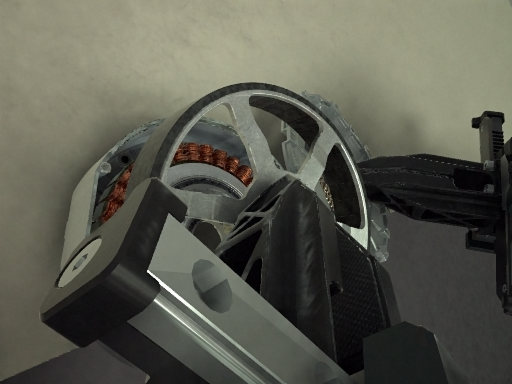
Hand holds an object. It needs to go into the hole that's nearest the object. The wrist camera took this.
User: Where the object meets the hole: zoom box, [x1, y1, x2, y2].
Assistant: [150, 170, 250, 270]
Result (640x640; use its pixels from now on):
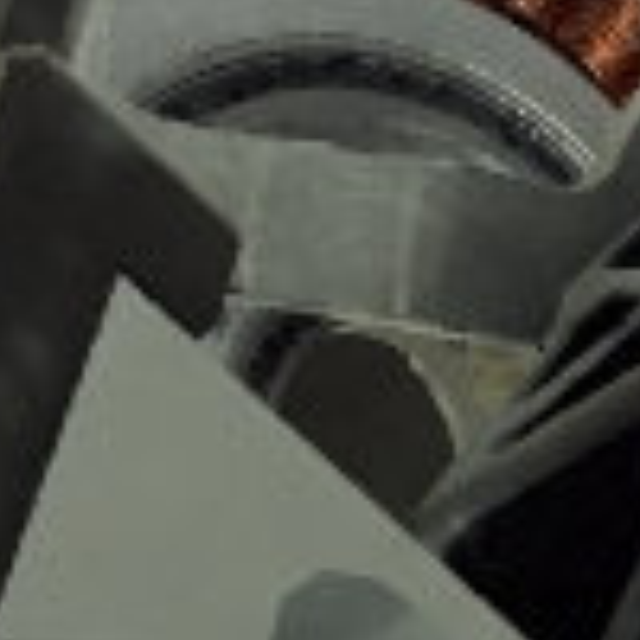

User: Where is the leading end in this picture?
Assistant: (511, 361)

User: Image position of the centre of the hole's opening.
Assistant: (392, 447)

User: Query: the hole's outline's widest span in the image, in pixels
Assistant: 264

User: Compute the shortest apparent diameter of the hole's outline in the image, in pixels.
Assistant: 222

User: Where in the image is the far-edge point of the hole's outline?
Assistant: (494, 410)

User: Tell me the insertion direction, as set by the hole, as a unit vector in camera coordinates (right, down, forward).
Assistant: [-0.59, 0.26, 0.77]

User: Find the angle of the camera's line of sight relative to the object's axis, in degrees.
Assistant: 34

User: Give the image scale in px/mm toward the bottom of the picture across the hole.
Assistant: 17.6

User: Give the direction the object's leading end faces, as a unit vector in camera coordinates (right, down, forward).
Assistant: [-0.60, 0.11, 0.79]

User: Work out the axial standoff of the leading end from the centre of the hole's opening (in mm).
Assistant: 14.2

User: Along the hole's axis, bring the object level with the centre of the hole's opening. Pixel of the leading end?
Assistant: (376, 411)
